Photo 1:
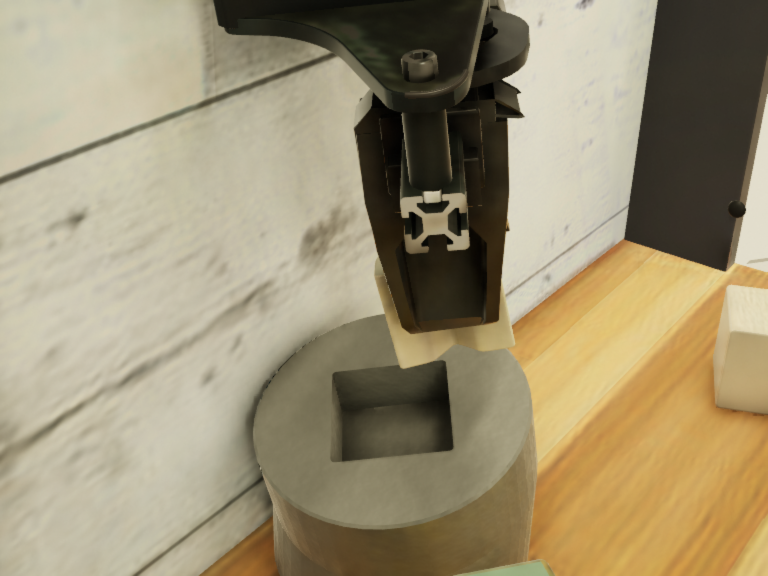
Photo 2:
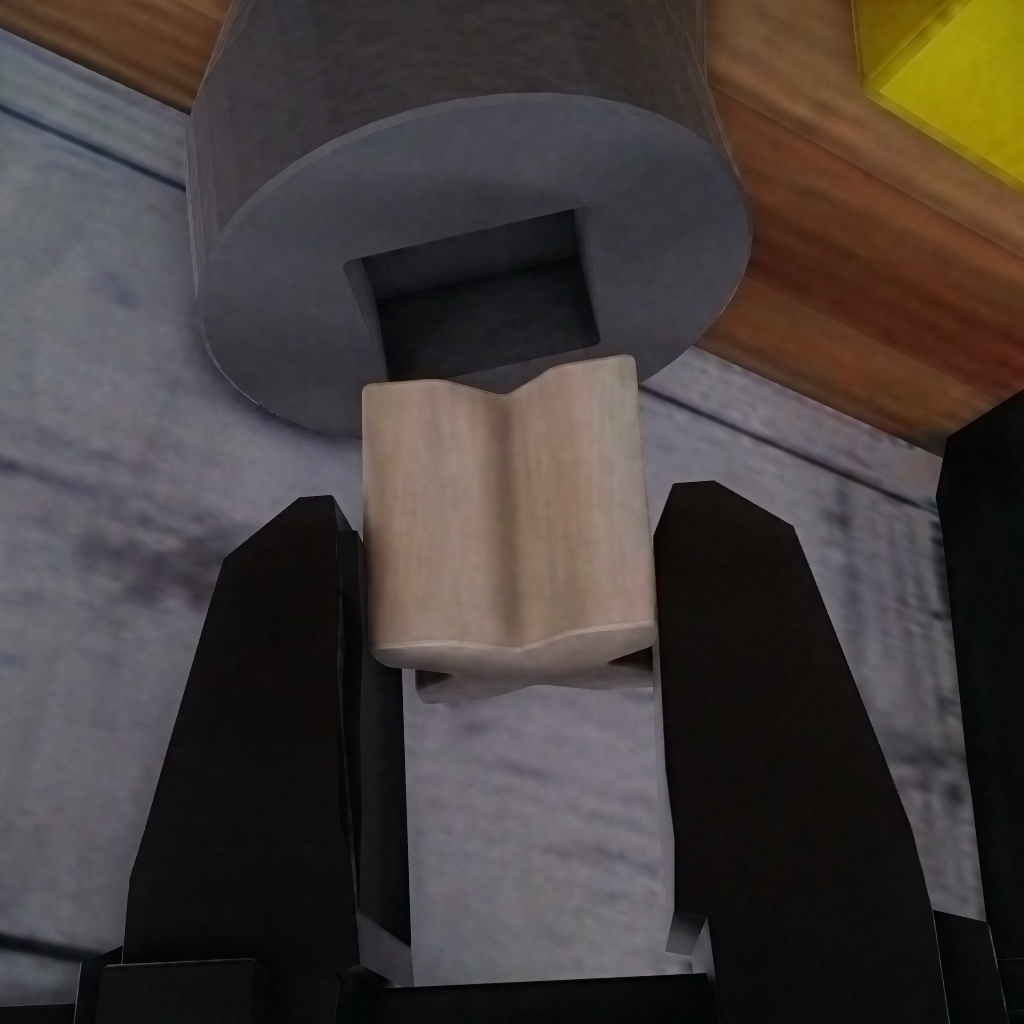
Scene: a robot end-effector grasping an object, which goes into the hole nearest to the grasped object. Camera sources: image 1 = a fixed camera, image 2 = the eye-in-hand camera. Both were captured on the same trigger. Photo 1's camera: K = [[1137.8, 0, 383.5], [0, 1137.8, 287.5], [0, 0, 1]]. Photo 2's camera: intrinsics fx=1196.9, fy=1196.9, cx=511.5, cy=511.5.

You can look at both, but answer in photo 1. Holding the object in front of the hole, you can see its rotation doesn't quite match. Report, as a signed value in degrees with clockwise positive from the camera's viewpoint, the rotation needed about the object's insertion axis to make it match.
+3 degrees
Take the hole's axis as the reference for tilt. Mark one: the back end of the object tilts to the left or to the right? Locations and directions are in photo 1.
left
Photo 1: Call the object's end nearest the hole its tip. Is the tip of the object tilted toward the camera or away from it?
toward
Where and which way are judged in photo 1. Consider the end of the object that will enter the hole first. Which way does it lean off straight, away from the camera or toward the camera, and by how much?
Toward the camera, 9°
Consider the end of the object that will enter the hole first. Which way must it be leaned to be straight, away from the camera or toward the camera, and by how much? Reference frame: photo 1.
Away from the camera, 9°
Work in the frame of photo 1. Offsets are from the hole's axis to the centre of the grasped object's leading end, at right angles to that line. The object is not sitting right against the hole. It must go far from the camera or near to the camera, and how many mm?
Far from the camera, by 2.7 mm.
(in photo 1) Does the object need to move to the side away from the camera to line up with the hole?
Yes
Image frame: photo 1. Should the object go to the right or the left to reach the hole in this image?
The left
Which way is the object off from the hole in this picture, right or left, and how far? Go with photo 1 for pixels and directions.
Right, 17.5 mm
